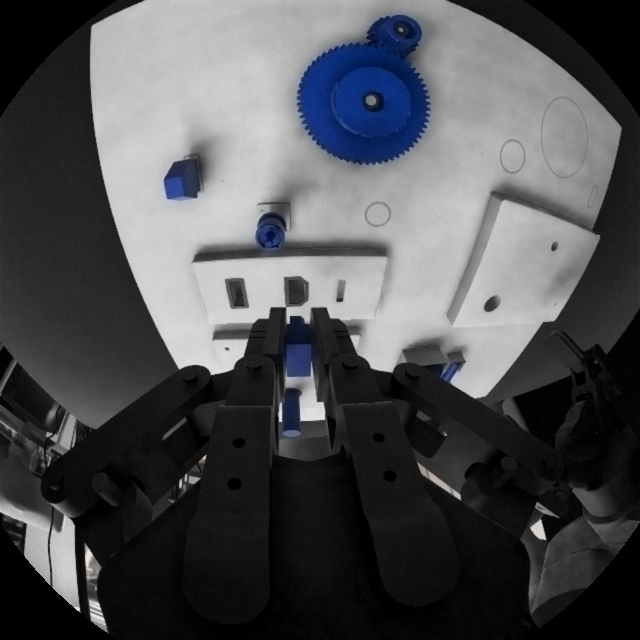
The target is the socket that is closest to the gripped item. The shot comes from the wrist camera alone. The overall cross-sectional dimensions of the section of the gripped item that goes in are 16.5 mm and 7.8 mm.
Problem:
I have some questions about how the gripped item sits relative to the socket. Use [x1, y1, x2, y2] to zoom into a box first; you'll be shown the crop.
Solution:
[230, 220, 370, 360]
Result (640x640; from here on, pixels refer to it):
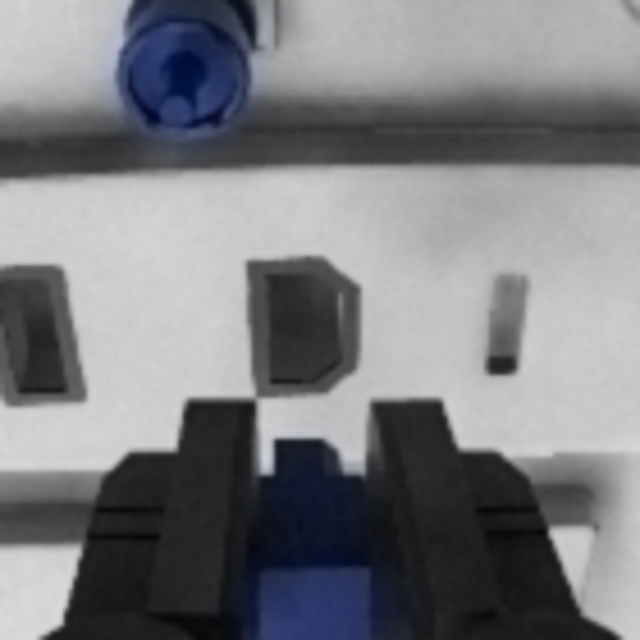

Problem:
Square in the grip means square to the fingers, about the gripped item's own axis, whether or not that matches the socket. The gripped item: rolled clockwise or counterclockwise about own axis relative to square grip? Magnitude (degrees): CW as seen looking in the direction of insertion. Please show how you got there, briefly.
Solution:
Across its leading end, its midline runs from (273,496) to (338,495)
Square in the fingers, that would run from (273,496) to (338,495)
So it's rolled about 0°
Answer: 0°

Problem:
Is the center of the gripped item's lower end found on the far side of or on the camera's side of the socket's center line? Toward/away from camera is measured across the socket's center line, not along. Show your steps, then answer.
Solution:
Leading end at (306,496), socket at (305,330)
Gap along the axis ≈ 27.5 mm
Pushed straight in, it lands at (301,353)
Its miss has a component of 22.3 px away from the camera
Scale that way ≈ 5.89 px/mm
Offset = 22.3 / 5.89 = 3.8 mm
Answer: far side

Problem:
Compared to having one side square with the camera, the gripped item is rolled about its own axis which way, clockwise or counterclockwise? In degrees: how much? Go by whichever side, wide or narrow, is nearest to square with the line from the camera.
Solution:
clockwise, 3°

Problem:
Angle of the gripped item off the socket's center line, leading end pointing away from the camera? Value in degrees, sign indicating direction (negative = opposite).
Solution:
8

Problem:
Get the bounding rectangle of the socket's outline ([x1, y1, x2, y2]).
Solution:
[268, 275, 339, 383]

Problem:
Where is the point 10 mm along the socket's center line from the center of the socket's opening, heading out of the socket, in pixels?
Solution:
(306,378)

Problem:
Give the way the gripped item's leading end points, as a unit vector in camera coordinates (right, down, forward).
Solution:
[-0.10, -0.57, 0.81]

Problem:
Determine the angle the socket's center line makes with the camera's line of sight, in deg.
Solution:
37°

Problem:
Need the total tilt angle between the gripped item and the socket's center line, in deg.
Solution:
8°
